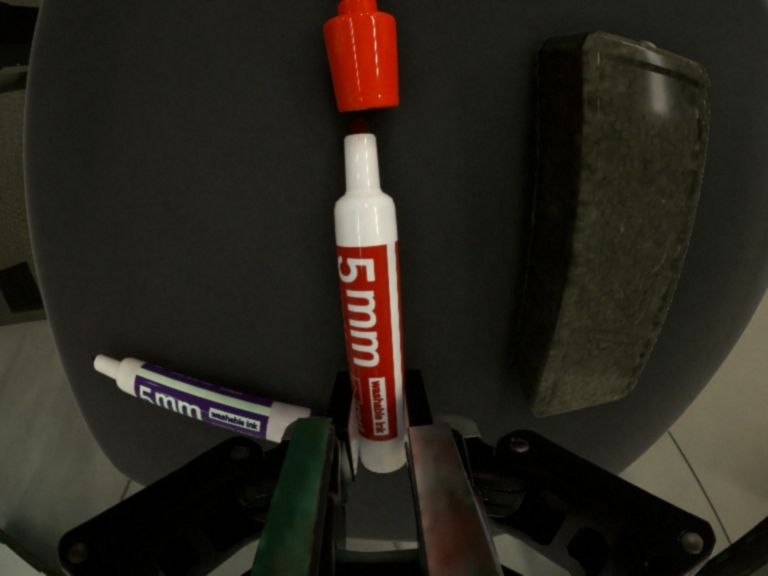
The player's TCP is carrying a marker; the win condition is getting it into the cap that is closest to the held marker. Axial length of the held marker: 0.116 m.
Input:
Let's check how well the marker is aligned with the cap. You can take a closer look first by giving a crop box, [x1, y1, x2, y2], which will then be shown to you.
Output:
[290, 60, 450, 220]
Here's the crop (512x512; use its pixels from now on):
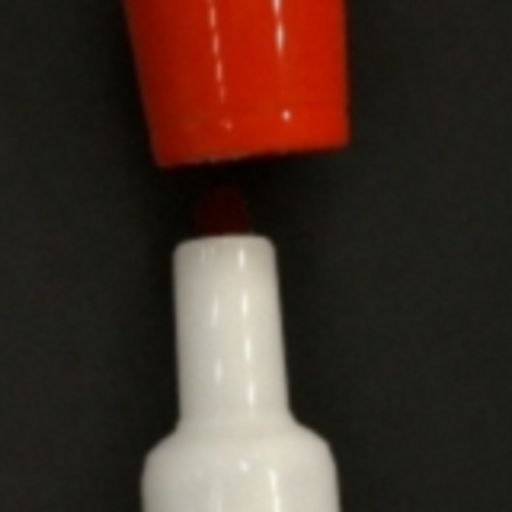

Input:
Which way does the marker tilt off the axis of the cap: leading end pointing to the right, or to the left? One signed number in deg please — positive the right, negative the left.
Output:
3

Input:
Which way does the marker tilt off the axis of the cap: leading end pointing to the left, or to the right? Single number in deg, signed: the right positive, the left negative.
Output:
3

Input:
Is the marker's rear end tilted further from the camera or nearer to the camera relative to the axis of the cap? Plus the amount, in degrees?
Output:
12° nearer

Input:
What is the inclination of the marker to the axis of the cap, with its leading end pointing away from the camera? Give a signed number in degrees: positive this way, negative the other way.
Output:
12

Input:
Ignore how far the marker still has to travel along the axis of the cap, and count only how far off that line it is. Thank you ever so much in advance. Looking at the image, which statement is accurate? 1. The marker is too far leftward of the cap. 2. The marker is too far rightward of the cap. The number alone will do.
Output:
1

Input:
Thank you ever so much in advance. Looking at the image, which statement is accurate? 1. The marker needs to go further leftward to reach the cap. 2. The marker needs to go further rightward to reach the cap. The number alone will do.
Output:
2
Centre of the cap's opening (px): (252, 156)
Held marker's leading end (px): (219, 187)
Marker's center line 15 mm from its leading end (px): (230, 354)
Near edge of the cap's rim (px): (253, 154)
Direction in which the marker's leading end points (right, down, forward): [-0.06, -0.96, -0.29]
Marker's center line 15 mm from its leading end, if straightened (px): (239, 351)
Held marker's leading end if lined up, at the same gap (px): (255, 184)
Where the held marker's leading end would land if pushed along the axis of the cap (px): (216, 161)
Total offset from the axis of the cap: 7 mm
